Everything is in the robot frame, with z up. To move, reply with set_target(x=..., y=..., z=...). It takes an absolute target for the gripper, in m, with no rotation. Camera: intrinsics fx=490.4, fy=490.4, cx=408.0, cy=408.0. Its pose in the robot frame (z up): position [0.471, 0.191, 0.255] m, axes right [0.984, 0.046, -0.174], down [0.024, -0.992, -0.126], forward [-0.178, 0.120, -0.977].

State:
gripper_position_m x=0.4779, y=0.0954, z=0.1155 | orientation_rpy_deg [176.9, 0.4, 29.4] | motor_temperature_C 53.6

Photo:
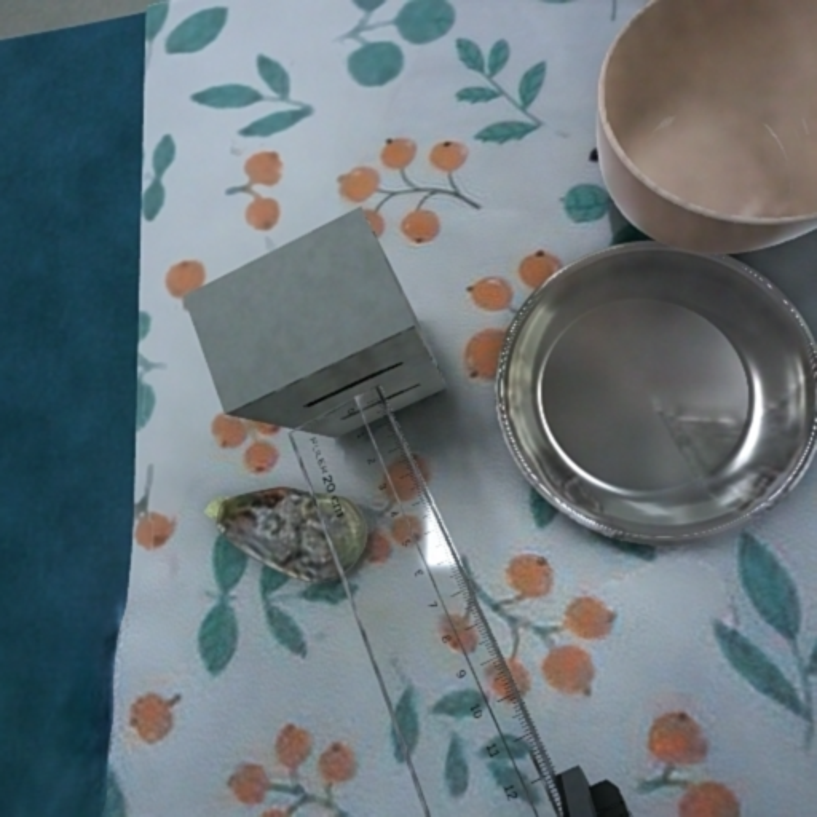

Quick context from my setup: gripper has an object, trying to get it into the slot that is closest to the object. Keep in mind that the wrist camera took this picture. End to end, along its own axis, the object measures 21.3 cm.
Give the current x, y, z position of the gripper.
x=0.4779, y=0.0954, z=0.1155
